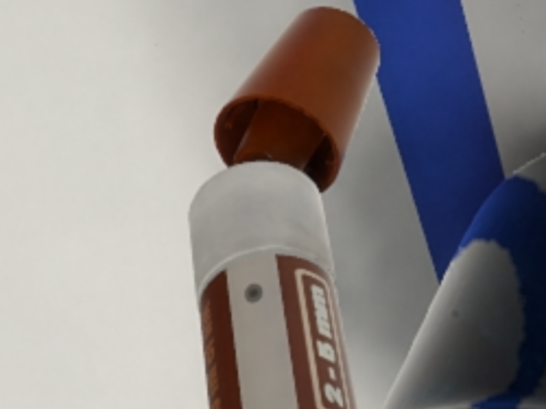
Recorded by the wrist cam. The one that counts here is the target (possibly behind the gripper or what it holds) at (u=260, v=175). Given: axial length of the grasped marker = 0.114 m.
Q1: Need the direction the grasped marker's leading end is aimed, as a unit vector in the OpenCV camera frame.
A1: [-0.01, -0.77, 0.63]
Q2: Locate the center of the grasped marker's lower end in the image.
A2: (254, 210)
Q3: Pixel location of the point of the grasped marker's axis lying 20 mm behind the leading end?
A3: (269, 319)
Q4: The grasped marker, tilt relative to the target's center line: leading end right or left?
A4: Left
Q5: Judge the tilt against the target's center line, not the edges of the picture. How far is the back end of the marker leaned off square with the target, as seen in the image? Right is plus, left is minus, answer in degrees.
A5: 25°
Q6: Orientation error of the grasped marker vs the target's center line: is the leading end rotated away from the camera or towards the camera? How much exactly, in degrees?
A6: 12° away
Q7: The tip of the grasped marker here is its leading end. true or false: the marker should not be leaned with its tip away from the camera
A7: true
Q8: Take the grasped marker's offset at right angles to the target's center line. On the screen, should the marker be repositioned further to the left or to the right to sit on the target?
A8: It should be repositioned further to the left.
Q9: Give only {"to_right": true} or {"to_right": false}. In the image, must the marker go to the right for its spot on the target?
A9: {"to_right": false}
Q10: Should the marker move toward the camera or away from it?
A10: away
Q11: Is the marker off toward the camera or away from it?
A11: toward
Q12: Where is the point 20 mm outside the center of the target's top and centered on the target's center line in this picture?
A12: (203, 276)
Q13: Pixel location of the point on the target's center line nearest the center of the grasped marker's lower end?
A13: (241, 209)
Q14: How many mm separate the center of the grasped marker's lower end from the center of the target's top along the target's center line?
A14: 6.8 mm
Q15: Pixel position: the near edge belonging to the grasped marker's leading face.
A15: (276, 161)
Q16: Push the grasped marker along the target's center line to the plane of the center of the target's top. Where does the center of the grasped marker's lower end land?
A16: (273, 177)
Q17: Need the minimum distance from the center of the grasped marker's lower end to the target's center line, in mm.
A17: 2.0
